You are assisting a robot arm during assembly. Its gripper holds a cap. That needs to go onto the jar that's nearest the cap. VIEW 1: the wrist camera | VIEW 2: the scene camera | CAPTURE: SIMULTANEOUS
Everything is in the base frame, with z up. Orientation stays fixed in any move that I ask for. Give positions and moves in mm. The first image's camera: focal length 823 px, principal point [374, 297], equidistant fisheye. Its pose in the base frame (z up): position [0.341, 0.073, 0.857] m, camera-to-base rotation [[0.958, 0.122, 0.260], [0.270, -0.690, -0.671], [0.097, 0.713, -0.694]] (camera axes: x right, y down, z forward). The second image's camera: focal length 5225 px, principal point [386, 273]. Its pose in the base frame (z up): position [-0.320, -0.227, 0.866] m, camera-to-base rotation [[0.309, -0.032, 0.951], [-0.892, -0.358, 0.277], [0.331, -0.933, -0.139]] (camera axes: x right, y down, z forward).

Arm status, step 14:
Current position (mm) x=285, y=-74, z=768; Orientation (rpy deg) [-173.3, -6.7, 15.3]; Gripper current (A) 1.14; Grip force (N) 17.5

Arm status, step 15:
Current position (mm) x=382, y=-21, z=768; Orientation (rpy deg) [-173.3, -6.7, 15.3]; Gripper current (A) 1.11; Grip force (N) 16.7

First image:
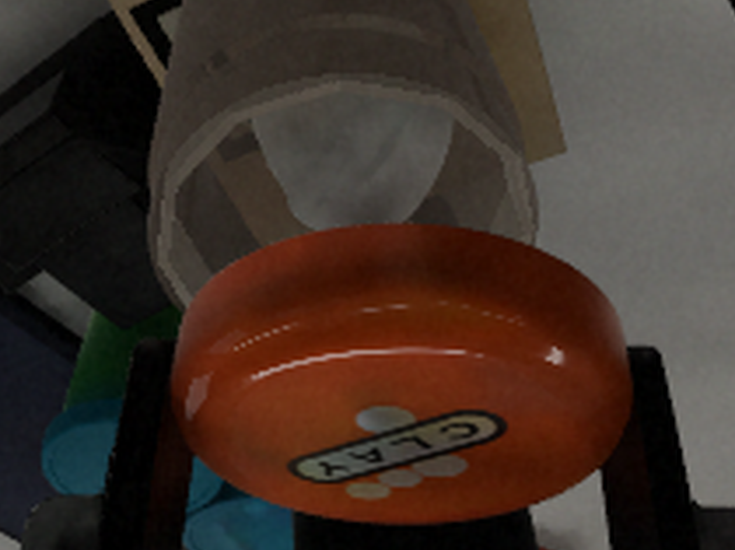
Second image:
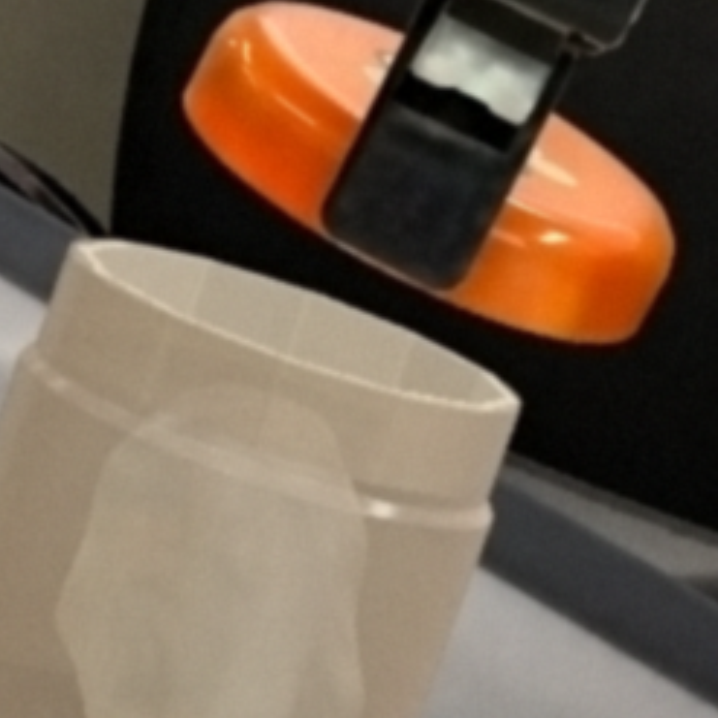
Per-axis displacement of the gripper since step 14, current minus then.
x=97, y=53, z=0
